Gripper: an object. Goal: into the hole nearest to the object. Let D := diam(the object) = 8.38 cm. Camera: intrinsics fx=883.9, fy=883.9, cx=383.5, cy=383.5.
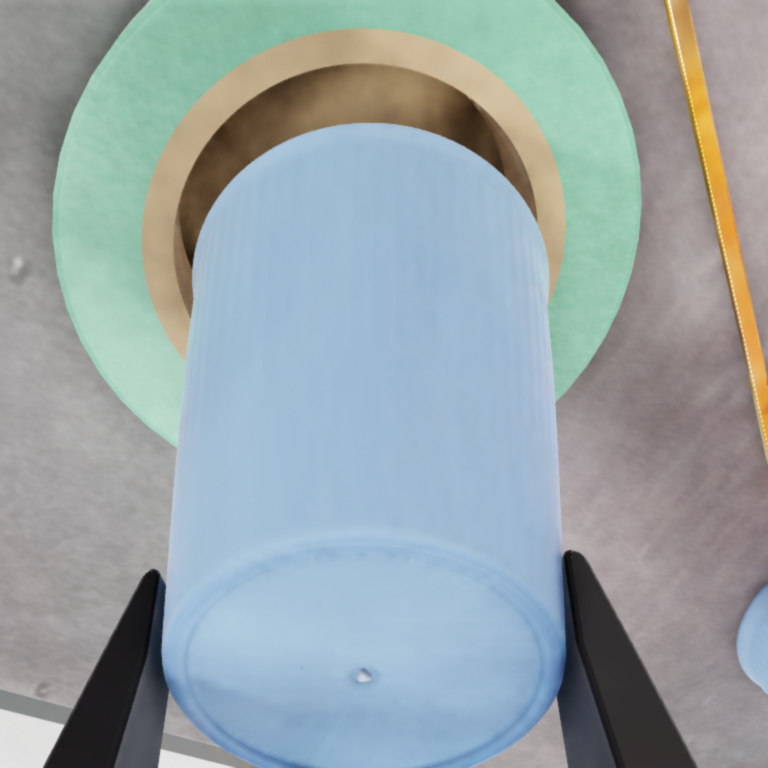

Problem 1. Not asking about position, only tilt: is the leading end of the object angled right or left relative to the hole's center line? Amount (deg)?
Right, 10°
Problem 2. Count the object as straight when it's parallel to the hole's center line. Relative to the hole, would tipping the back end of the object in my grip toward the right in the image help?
Yes
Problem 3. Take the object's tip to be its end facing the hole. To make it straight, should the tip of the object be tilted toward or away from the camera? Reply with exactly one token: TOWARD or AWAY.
AWAY
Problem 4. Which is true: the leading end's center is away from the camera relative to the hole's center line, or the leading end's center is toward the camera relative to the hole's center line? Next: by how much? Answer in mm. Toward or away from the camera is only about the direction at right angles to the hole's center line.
Away, 6.8 mm
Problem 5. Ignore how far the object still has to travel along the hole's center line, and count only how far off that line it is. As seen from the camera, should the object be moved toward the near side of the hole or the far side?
near
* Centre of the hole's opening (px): (360, 255)
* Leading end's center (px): (371, 295)
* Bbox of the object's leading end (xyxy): [193, 122, 548, 432]
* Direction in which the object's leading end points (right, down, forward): [0.00, -0.58, 0.81]
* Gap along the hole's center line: 9.1 mm
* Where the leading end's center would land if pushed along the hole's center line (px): (365, 280)
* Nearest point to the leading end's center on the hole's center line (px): (365, 268)
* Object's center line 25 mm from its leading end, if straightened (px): (387, 341)
